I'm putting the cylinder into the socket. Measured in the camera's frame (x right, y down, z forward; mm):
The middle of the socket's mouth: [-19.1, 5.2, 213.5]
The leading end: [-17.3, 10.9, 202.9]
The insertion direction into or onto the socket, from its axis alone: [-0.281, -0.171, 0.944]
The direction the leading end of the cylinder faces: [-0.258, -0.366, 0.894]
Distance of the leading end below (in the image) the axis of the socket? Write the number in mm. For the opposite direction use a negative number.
3.7
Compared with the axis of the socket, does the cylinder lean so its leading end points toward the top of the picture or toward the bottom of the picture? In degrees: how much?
Up, 12°
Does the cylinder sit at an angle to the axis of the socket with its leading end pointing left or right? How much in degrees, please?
Right, 1°
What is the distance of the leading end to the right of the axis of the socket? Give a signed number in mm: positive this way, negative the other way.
-1.5
